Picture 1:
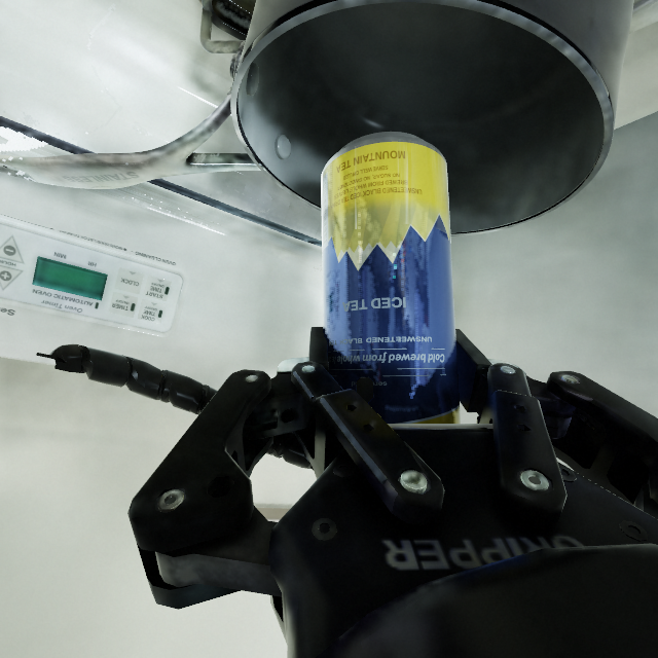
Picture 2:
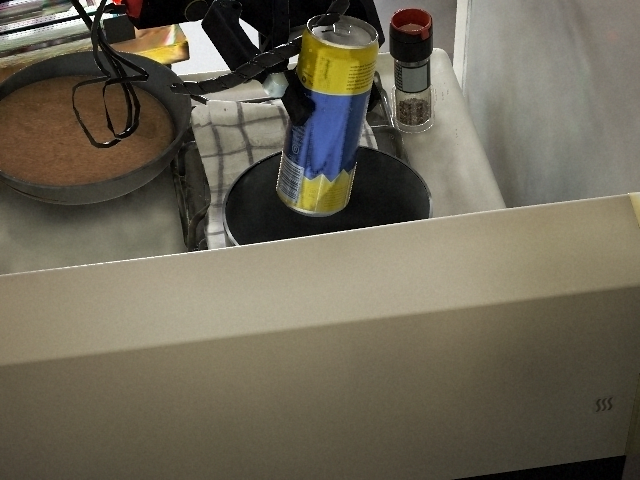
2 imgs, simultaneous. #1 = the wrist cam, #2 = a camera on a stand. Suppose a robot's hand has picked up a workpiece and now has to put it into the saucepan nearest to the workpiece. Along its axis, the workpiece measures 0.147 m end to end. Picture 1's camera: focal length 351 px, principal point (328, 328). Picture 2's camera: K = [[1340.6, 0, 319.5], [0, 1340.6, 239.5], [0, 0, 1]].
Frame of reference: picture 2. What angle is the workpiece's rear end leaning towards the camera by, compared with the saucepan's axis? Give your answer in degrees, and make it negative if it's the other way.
-8.7

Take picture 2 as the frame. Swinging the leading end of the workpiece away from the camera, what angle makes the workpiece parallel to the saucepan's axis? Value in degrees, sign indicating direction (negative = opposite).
8.7

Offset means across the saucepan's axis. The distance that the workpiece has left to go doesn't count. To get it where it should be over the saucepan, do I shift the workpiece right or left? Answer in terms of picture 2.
right

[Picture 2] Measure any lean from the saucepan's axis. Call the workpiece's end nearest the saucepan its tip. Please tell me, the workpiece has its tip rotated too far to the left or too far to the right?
Too far to the left.
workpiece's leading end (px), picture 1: (381, 163)
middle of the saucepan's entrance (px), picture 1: (401, 166)
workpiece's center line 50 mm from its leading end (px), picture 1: (385, 267)
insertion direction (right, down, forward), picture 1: [0.22, -0.97, 0.09]
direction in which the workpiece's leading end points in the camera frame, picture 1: [-0.01, -0.99, 0.11]
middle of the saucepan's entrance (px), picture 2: (327, 206)
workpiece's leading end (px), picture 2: (311, 201)
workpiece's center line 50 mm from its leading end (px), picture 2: (321, 145)
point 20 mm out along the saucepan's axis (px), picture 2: (326, 186)
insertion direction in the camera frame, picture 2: [0.02, 0.74, 0.67]
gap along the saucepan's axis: 5.4 mm
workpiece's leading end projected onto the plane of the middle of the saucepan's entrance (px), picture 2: (311, 206)
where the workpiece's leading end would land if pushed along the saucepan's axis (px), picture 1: (384, 153)
